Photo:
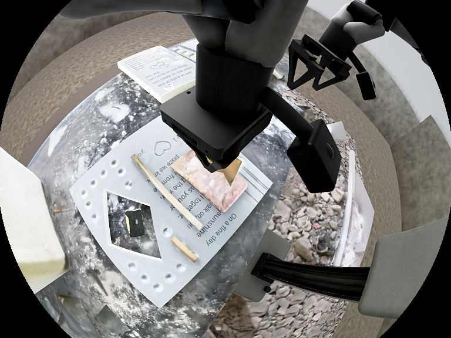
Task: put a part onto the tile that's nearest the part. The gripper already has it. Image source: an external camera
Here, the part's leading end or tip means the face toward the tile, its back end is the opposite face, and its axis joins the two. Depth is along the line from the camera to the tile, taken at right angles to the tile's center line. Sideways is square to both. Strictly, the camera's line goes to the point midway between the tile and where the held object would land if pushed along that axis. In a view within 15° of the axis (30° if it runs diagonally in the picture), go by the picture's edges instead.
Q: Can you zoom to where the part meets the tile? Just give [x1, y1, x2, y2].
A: [140, 80, 290, 230]
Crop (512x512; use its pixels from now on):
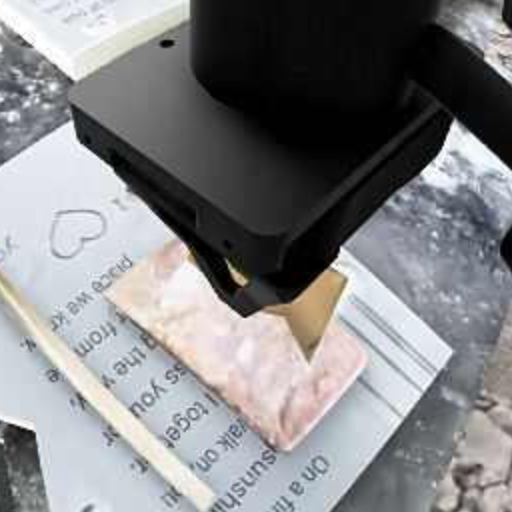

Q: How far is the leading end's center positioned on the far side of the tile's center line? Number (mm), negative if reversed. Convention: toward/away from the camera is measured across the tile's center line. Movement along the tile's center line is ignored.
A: 9.7

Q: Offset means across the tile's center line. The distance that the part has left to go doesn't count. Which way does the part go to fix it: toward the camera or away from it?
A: Toward the camera, 9.7 mm.

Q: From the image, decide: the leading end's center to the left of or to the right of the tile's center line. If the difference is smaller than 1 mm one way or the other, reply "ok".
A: right

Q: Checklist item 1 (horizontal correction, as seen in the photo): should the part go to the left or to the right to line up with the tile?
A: Left

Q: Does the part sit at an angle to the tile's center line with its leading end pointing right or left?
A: right

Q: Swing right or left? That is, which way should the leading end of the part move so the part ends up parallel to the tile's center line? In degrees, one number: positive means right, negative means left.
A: -6.2

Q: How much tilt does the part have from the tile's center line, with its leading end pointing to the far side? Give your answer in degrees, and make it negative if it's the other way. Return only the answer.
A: -2.7
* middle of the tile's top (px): (240, 324)
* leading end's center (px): (274, 272)
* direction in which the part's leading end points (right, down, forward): [-0.16, 0.48, 0.86]
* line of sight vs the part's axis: 33.0°
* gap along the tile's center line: 39.3 mm
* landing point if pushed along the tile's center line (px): (255, 310)
